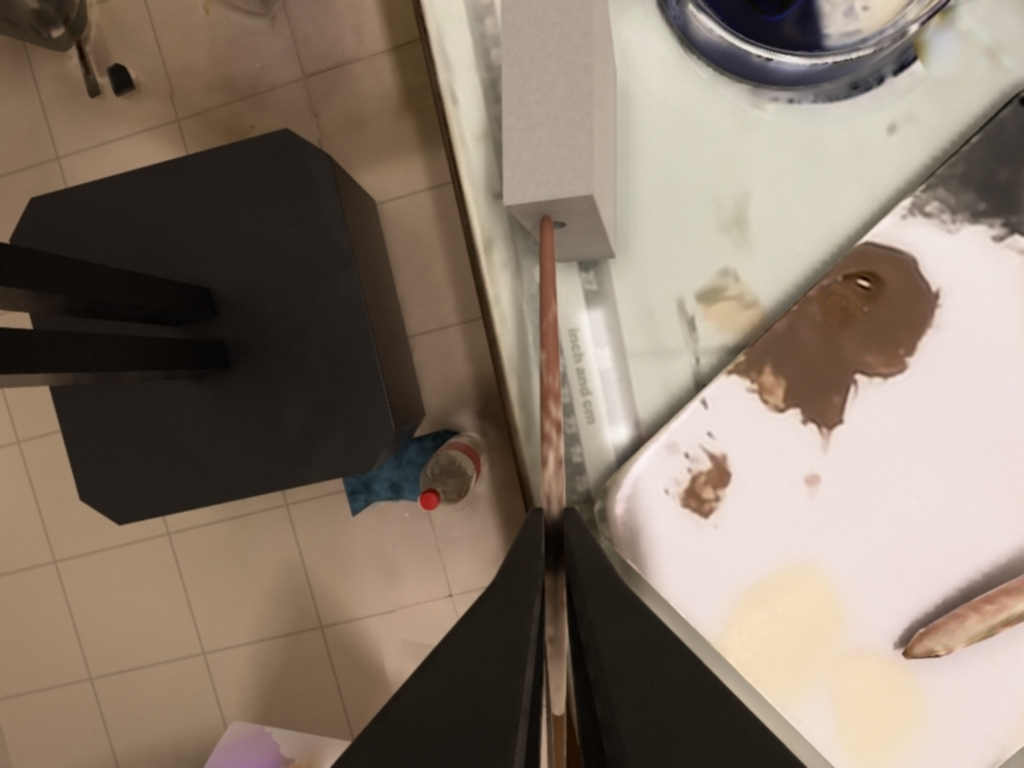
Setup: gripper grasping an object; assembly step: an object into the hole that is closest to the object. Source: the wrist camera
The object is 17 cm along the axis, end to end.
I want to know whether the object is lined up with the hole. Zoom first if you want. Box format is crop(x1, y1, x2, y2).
crop(410, 150, 620, 360)
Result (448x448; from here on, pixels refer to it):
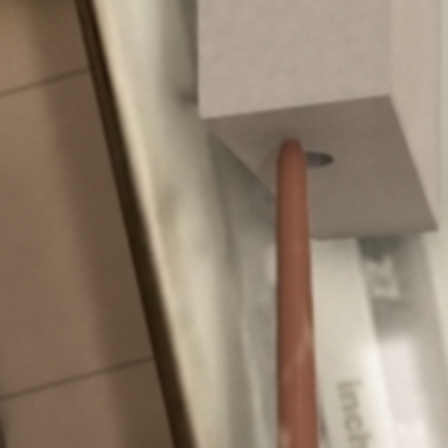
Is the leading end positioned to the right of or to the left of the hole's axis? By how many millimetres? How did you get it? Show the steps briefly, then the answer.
Leading end at (290, 140), hole at (306, 160)
Gap along the axis ≈ 0.2 mm
Pushed straight in, it lands at (290, 138)
Its miss has a component of 15.8 px left
Scale that way ≈ 9.49 px/mm
Offset = 15.8 / 9.49 = 1.7 mm
So: 1.7 mm left
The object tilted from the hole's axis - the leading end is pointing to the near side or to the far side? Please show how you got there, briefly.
If it were straight, the object would be seen about 72° from end-on
It's seen about 80° from end-on
Its tail end leans 80 - 72 = 8° to the far side, so its leading end points to the near side
So: Near side
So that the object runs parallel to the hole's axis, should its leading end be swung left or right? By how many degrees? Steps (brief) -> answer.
Leading end at (290, 140)
20 mm back along its center line: (295, 339)
If it were straight, that would be at (292, 338)
The difference has a component of 3.3 px right
At about 9.59 px/mm, that's 3.3 / 9.59 = 0.3 mm
Its tail end leans asin(0.3 / 20) = 1° that way, so its leading end points left
So: 1° right
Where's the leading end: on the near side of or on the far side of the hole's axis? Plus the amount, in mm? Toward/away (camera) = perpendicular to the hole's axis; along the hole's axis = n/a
7.4 mm to the near side
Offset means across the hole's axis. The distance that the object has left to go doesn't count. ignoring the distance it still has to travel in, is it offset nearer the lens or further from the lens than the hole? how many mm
nearer the lens, 7.4 mm
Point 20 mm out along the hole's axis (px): (307, 344)
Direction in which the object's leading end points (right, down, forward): [-0.04, -0.98, -0.19]
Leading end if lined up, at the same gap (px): (306, 162)
